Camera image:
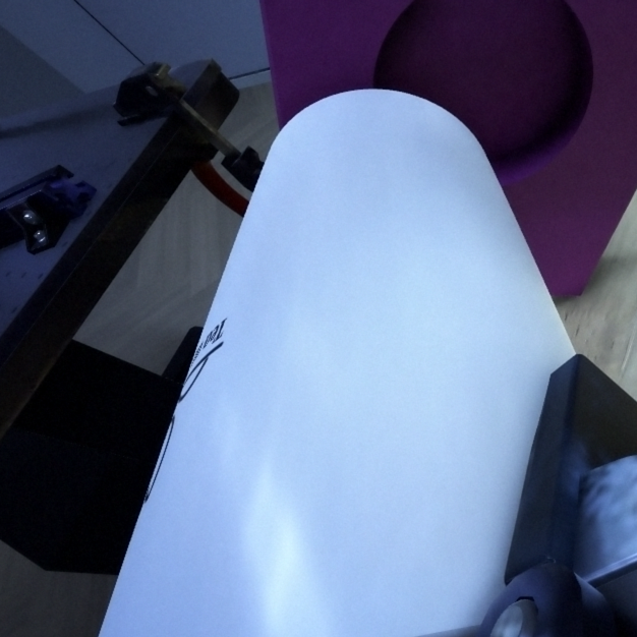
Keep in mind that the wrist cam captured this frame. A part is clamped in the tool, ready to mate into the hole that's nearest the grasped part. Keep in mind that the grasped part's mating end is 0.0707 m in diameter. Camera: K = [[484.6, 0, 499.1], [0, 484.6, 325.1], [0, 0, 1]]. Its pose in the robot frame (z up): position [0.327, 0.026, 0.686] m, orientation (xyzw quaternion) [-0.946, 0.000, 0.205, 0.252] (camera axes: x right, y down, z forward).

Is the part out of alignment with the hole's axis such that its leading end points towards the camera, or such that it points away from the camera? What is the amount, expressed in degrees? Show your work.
If it were straight, the part would be seen about 38° from end-on
It's seen about 36° from end-on
Its tail end leans 38 - 36 = 2° towards the camera, so its leading end points away from the camera
Answer: Away, 2 degrees

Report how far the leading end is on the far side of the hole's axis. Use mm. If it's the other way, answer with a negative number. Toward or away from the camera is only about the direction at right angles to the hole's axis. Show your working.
Leading end at [386, 193], hole at [486, 100]
Gap along the axis ≈ 23.3 mm
Pushed straight in, it lands at [382, 150]
Its miss has a component of 33.8 px away from the camera
Scale that way ≈ 2.76 px/mm
Offset = 33.8 / 2.76 = 12.2 mm
Answer: +12.2

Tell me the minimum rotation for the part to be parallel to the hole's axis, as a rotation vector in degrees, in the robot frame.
[3, 1, -1]

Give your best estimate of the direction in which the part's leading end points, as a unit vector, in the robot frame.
[-0.32, 0.95, -0.05]

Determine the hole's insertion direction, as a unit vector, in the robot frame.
[-0.30, 0.95, 0.00]

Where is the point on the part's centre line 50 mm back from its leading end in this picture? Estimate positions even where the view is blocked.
[391, 313]

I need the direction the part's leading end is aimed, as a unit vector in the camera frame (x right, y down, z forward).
[-0.17, -0.77, 0.61]
